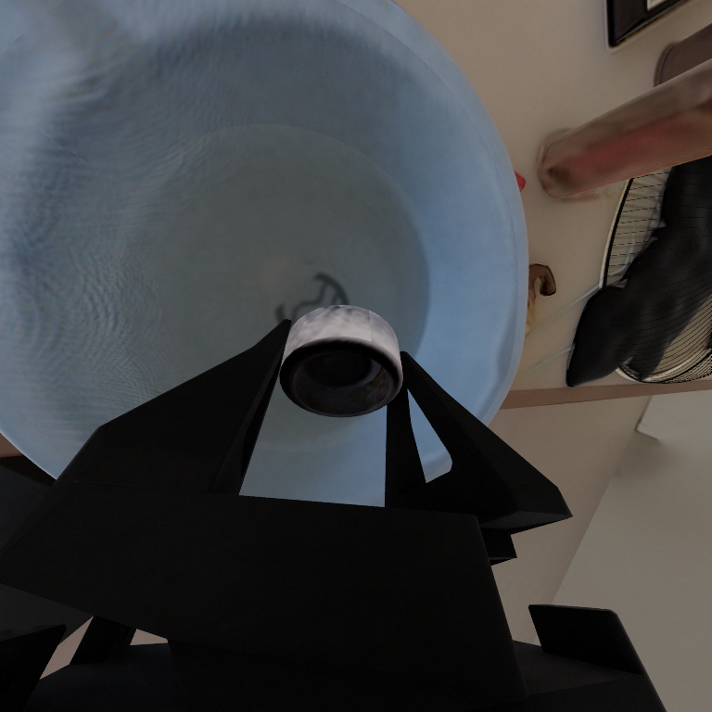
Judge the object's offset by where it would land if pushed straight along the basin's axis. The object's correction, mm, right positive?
-3 mm
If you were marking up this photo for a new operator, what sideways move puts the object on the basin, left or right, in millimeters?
Left, 3 mm
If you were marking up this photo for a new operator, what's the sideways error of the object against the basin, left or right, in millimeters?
Right, 3 mm
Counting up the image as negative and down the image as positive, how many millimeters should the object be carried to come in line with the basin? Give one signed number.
-10 mm
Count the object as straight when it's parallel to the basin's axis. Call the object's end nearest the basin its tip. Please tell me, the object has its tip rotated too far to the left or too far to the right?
Too far to the right.
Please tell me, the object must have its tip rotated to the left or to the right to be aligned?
To the left.
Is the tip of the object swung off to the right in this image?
Yes.
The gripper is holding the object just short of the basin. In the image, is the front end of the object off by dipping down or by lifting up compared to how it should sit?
up
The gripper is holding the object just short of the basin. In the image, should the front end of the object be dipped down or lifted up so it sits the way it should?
down
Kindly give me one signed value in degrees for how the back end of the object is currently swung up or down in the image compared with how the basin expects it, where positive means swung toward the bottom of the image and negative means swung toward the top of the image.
+26.2°
